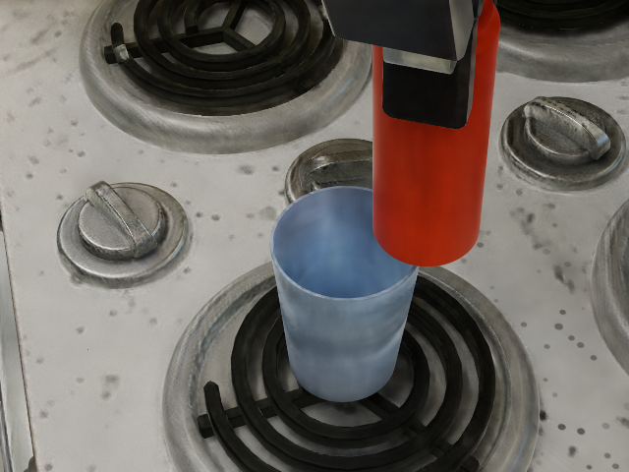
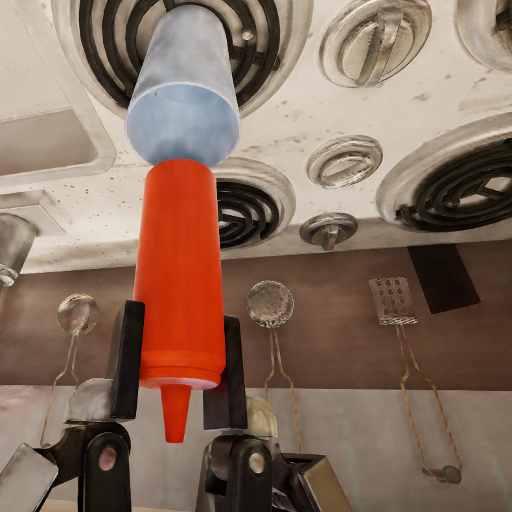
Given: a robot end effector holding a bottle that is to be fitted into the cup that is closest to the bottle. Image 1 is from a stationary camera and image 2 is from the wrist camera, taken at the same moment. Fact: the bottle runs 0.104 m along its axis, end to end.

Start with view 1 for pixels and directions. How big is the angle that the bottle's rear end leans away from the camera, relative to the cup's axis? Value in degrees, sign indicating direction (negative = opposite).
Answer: +1

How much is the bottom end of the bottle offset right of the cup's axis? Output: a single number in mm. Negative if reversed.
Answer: +24.7

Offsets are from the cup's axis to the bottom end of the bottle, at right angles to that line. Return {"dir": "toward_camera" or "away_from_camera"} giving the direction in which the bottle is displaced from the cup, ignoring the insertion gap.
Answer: {"dir": "away_from_camera"}

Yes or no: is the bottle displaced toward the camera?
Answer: No
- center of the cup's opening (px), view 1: [346, 241]
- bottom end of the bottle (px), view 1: [425, 229]
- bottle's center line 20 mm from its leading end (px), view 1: [428, 184]
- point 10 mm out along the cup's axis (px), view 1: [346, 220]
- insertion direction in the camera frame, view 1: [0.02, 0.66, 0.75]
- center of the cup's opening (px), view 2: [182, 133]
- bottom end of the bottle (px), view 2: [180, 182]
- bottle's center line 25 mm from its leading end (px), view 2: [179, 226]
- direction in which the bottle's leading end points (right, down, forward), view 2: [0.03, -0.84, 0.54]
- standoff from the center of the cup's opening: 5.0 mm
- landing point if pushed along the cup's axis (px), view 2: [180, 174]
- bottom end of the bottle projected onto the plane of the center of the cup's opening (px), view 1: [425, 239]
